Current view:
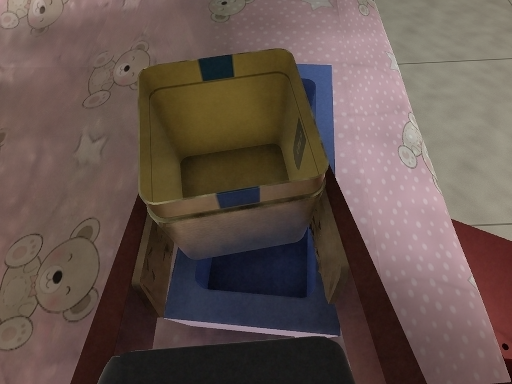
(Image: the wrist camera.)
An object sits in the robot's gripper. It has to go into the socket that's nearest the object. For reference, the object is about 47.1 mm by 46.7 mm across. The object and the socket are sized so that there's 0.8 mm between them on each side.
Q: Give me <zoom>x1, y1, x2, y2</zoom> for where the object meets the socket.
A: <zoom>110, 50, 400, 340</zoom>
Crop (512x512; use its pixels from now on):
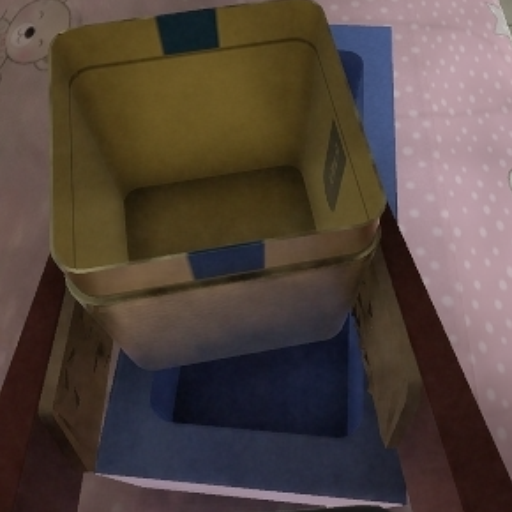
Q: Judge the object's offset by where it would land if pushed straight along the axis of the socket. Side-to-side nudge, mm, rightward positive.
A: 6.3 mm
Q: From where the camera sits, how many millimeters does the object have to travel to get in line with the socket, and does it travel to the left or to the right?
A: 6.3 mm, to the right
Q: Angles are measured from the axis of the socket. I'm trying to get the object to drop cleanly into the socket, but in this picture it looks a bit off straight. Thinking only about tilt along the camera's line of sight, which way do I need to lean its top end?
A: Away from the camera
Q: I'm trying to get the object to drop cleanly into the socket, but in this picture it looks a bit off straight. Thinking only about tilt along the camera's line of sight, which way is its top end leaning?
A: Toward the camera
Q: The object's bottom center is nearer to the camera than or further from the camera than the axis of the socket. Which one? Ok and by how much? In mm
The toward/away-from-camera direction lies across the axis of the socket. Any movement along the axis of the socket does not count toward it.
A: 13.1 mm further
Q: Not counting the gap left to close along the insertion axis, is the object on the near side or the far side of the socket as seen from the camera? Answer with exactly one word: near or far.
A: far
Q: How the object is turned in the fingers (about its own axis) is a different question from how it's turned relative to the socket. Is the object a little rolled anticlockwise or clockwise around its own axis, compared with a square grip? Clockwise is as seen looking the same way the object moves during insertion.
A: anticlockwise
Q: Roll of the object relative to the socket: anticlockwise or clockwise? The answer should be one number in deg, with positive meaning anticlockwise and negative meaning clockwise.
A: +15
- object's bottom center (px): (225, 257)
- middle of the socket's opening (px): (262, 327)
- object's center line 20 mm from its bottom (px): (218, 214)
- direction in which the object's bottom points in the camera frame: [0.01, 0.44, 0.90]
